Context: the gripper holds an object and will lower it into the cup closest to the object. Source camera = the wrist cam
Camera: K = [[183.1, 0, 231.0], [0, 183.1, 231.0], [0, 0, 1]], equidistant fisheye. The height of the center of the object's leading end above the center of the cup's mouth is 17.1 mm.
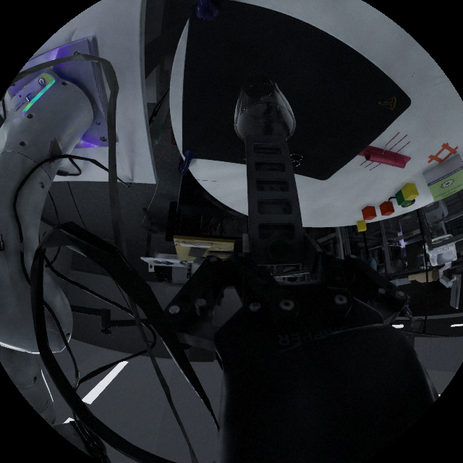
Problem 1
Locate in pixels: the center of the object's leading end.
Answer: (265, 136)

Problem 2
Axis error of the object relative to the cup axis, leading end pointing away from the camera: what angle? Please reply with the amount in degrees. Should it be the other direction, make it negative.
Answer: +1

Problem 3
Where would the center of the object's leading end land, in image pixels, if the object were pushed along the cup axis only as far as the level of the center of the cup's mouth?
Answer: (264, 127)

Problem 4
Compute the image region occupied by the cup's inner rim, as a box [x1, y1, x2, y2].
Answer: [236, 104, 293, 145]

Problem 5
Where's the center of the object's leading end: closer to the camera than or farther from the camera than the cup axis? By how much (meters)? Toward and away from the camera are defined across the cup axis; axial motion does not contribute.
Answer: Farther, 0.0003 m

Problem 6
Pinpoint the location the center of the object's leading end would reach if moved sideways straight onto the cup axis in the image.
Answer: (266, 135)

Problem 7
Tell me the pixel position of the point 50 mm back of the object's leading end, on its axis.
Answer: (270, 167)

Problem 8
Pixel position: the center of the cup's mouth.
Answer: (265, 126)
